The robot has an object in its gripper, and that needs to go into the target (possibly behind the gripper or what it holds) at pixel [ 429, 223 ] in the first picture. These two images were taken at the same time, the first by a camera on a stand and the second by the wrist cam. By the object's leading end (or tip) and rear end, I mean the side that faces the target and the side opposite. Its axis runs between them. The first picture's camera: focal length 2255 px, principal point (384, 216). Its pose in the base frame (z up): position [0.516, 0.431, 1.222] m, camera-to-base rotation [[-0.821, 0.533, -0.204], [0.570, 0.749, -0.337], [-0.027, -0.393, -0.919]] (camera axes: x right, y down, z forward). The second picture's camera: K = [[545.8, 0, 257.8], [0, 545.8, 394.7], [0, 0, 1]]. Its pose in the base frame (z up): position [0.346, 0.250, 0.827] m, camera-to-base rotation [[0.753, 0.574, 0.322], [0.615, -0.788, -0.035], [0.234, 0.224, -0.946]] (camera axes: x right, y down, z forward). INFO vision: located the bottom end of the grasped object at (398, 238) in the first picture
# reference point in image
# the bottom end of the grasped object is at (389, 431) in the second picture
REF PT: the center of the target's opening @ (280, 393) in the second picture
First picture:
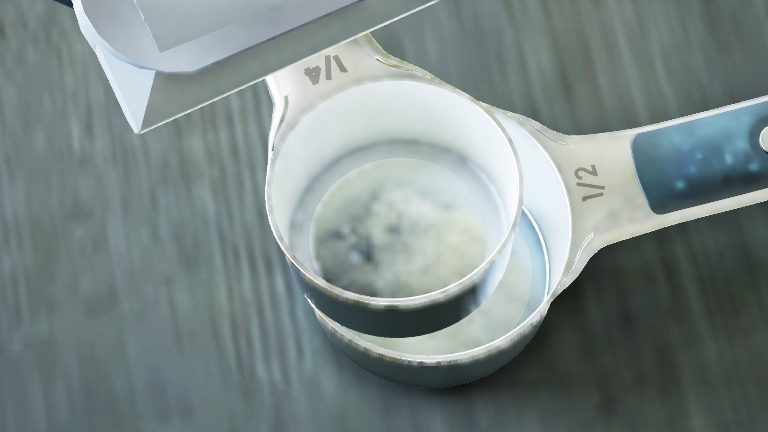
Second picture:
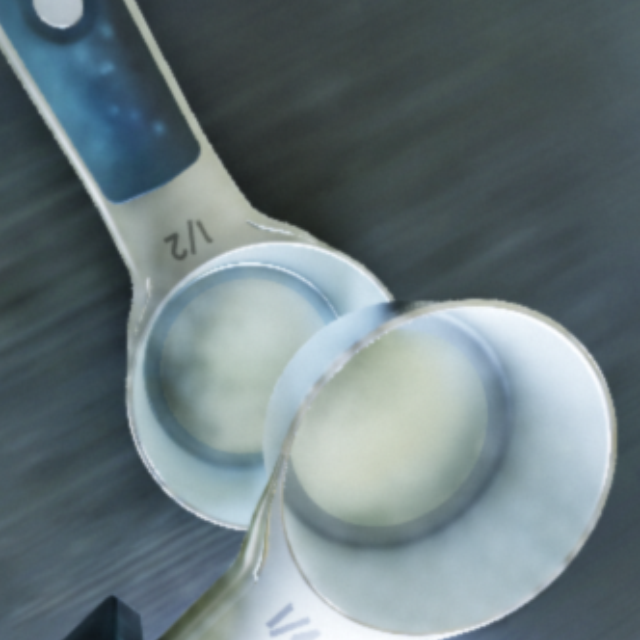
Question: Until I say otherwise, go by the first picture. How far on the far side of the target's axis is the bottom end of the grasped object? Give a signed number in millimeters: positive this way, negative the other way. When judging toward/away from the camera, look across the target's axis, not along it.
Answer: -14.4

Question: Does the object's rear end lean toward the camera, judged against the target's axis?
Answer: no

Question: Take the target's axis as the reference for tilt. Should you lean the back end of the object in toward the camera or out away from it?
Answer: toward

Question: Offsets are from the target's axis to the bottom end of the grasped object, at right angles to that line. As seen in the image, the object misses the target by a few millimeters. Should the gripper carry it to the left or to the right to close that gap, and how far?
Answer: To the right, 7.6 mm

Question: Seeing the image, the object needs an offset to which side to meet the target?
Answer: The right
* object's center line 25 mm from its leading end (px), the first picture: (394, 188)
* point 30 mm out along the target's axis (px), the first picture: (428, 174)
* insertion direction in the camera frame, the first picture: [0.03, 0.39, 0.92]
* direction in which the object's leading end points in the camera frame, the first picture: [0.05, 0.46, 0.89]
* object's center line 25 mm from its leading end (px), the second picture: (451, 482)
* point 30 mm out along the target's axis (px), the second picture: (323, 428)
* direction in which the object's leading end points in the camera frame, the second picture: [-0.17, -0.27, 0.95]
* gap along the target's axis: 25.9 mm
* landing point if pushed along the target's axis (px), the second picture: (342, 401)
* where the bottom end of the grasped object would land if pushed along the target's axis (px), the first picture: (401, 278)
